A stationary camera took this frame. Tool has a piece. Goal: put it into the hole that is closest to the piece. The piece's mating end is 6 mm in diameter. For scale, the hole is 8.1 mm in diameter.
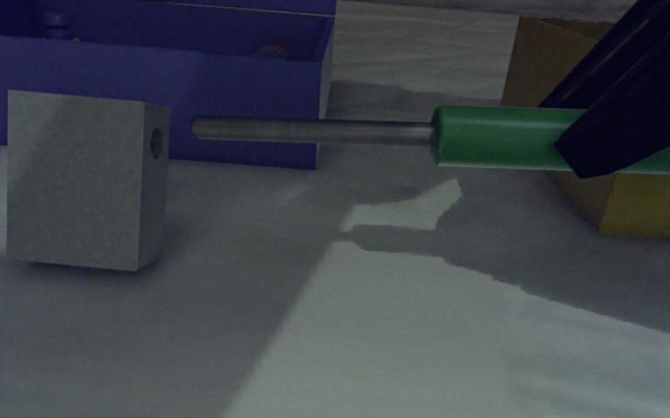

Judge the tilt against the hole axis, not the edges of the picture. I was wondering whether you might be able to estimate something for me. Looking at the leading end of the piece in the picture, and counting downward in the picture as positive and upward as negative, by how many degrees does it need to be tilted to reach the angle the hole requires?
-3°
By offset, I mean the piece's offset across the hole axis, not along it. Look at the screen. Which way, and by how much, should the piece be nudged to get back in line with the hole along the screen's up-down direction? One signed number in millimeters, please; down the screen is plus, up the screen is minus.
+4.9 mm
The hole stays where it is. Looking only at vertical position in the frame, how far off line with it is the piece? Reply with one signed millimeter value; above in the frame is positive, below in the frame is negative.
+4.9 mm
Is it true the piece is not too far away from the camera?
Yes
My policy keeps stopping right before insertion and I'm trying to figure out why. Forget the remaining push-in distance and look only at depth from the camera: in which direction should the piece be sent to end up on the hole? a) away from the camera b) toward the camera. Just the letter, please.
a
